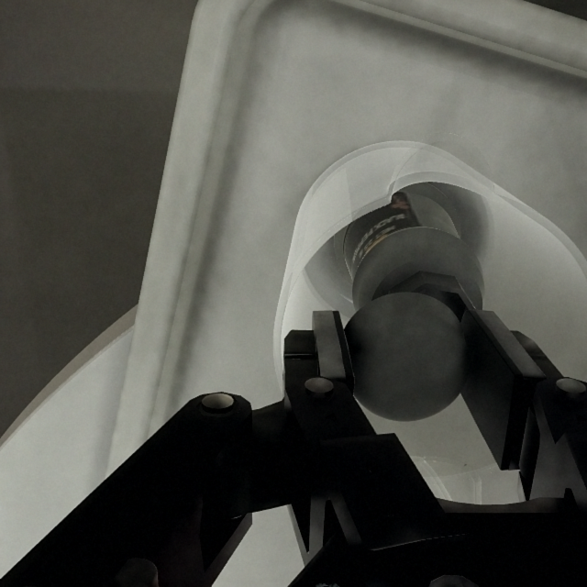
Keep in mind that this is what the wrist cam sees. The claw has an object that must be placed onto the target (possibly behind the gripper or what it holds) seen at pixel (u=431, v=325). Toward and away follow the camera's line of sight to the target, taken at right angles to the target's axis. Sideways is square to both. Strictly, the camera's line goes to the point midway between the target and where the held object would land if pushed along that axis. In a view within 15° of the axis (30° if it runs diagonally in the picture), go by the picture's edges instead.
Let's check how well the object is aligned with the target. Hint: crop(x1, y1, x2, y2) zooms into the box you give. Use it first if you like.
crop(267, 170, 587, 490)
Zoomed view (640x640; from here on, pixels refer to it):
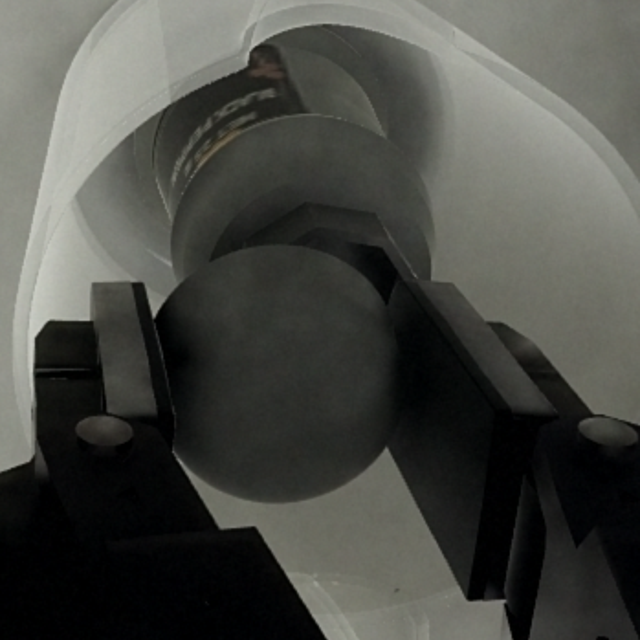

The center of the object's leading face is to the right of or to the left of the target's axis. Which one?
left

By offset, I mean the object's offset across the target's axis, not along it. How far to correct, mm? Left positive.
-9.3 mm

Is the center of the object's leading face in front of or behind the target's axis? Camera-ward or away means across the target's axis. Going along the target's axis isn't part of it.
in front

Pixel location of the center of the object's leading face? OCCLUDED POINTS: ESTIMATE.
(269, 361)

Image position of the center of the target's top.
(329, 312)

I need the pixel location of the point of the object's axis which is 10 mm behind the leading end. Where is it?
(284, 402)

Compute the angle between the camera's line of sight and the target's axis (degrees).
30°

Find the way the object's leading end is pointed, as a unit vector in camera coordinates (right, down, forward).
[-0.03, -0.39, 0.92]

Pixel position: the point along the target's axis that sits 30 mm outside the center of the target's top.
(379, 434)

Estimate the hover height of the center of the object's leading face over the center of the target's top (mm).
14.4 mm

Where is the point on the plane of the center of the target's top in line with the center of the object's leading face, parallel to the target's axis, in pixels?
(253, 307)
